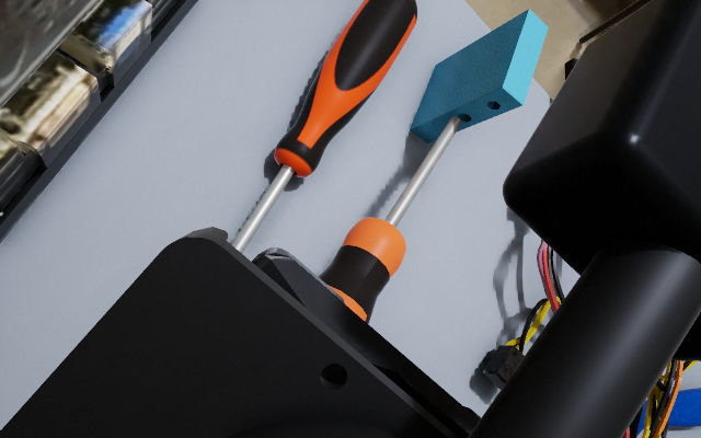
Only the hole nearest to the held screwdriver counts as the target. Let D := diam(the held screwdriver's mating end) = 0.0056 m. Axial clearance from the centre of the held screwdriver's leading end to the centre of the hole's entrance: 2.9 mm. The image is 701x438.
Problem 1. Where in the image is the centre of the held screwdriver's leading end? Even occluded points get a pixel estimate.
(456, 121)
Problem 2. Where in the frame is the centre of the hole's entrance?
(464, 117)
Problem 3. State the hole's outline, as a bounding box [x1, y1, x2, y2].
[457, 113, 471, 122]
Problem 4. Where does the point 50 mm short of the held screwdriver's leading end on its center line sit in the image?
(411, 190)
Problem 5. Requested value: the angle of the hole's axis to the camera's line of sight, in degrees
56°
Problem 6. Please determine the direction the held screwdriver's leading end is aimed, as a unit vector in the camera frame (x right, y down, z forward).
[0.49, -0.70, 0.52]
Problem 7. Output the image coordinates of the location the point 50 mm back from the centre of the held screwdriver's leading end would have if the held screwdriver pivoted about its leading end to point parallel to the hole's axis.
(423, 210)
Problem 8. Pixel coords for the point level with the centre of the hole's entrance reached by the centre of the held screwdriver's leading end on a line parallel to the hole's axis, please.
(458, 116)
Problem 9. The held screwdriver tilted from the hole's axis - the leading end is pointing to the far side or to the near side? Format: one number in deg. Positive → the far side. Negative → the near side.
14
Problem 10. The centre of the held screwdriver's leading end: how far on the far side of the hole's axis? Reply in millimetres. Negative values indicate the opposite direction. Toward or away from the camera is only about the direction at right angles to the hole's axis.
0.4
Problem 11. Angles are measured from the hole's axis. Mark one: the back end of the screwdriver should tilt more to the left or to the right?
right
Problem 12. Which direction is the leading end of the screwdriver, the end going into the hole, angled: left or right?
right
